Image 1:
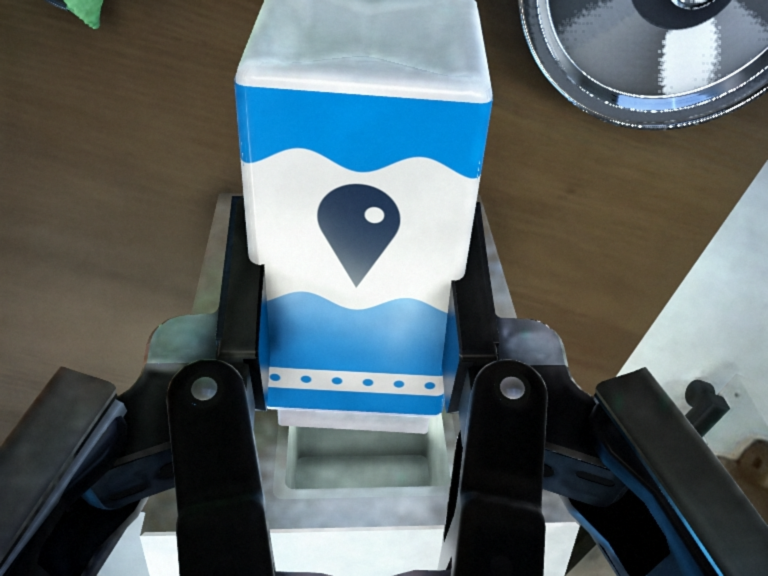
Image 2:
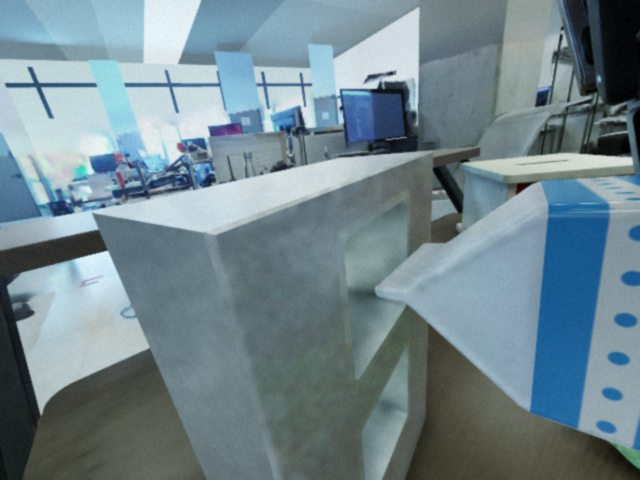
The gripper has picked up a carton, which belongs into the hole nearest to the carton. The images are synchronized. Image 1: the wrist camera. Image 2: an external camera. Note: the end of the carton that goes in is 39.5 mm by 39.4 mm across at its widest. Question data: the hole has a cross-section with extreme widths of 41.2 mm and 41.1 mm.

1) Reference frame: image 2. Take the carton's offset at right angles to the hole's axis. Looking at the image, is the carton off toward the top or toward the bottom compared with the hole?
It's off toward the top of the image.

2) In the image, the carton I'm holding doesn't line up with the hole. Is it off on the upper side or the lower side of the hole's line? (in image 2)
upper

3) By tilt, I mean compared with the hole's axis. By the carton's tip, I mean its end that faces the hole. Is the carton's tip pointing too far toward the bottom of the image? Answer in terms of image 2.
Yes

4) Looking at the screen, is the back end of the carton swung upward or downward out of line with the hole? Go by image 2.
upward

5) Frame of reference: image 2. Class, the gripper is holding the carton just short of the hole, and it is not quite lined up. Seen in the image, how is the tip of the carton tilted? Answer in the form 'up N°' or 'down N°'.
down 3.2°

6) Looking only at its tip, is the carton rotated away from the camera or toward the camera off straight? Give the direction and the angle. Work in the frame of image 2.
Away from the camera, 2.6°

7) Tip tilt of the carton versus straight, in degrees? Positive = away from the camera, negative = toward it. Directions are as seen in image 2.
+2.6°

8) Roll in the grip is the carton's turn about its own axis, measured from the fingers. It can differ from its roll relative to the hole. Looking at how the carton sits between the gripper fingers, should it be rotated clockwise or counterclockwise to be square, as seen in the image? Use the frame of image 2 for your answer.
Counterclockwise

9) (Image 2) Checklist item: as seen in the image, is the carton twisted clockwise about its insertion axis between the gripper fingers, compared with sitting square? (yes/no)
Yes

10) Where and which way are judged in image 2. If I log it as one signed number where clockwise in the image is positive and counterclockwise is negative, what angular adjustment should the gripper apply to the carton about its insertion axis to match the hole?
-4.8°

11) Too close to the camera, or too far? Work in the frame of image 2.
Too far.
